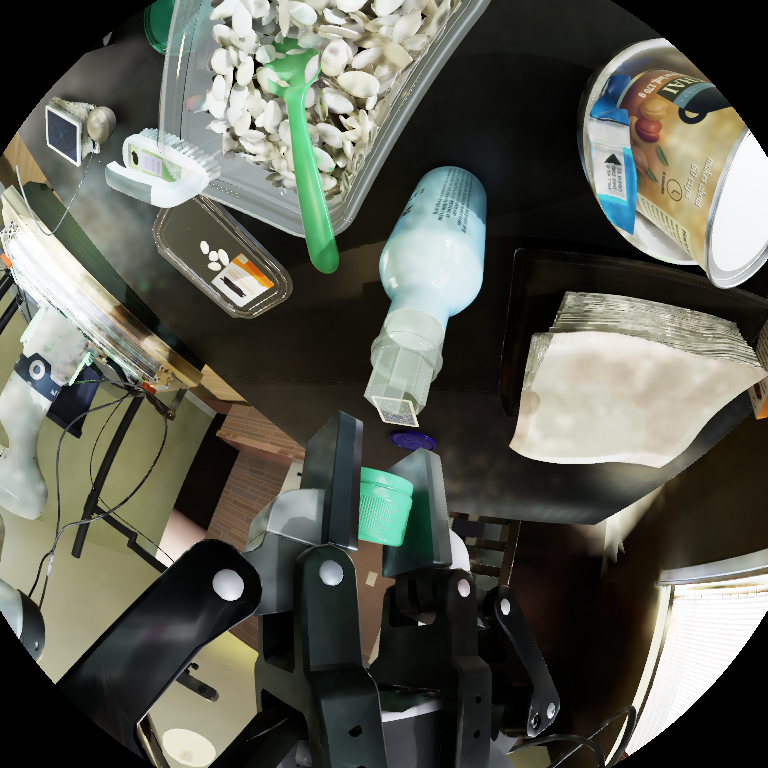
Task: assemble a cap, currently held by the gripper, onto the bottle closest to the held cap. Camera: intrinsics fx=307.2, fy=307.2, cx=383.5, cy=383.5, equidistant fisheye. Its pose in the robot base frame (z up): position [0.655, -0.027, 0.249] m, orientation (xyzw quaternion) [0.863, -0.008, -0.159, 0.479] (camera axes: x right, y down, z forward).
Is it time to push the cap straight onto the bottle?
No. Tilt the cap's tail end 4 degrees left, pivoting on its leading end. Shift the cap 1.6 mm towards the camera. Then guide it straight on.
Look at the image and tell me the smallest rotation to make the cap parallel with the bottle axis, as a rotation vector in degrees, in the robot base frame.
[-1, -4, 0]
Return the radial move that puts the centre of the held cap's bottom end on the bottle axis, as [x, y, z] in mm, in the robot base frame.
[0.1, 1.7, 0.0]
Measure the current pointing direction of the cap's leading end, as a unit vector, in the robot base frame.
[-0.06, 0.01, -1.00]
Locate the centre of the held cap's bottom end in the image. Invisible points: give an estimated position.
(371, 478)
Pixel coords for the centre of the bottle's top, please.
(393, 400)
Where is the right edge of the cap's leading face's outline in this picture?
(412, 487)
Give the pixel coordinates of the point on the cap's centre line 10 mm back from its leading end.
(364, 510)
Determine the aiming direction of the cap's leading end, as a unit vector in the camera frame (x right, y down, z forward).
[0.20, -0.84, 0.50]
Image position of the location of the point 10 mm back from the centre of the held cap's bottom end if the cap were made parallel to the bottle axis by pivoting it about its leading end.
(362, 510)
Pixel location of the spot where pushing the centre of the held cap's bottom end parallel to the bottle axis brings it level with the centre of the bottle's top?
(394, 403)
